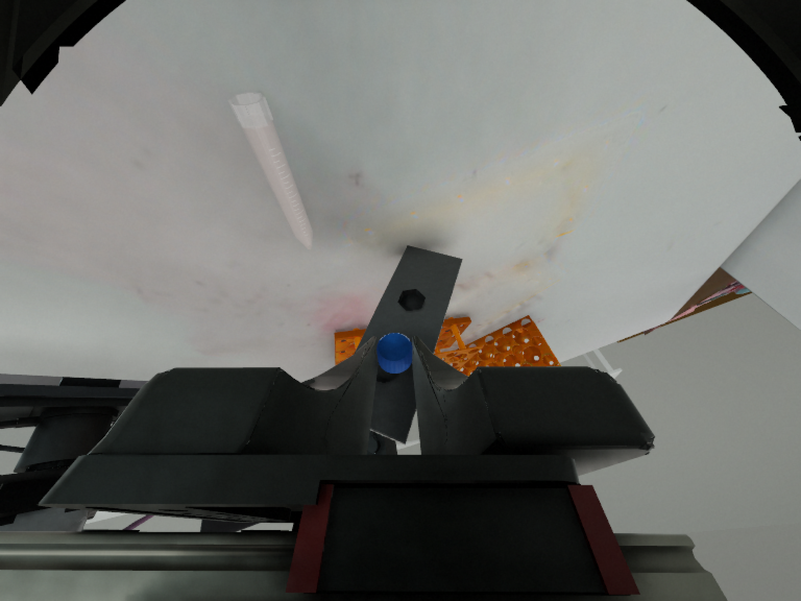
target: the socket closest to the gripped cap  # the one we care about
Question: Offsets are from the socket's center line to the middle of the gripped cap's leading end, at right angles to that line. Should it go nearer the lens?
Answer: No
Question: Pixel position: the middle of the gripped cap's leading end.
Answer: [395, 357]
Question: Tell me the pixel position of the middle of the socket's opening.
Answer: [384, 365]
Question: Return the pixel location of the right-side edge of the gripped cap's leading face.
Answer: [412, 354]
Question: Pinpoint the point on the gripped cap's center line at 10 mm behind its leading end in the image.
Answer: [394, 348]
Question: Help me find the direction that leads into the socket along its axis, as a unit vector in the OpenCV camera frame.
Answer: [0.02, 0.54, 0.84]
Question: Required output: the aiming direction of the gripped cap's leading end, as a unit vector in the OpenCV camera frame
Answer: [0.03, 0.67, 0.74]
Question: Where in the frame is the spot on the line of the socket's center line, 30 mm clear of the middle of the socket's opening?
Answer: [381, 349]
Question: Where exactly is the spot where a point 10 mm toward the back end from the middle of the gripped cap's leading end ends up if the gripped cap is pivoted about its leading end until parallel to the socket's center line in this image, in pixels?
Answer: [394, 351]
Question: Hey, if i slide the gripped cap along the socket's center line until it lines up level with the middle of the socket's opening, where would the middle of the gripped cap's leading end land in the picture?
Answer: [396, 369]
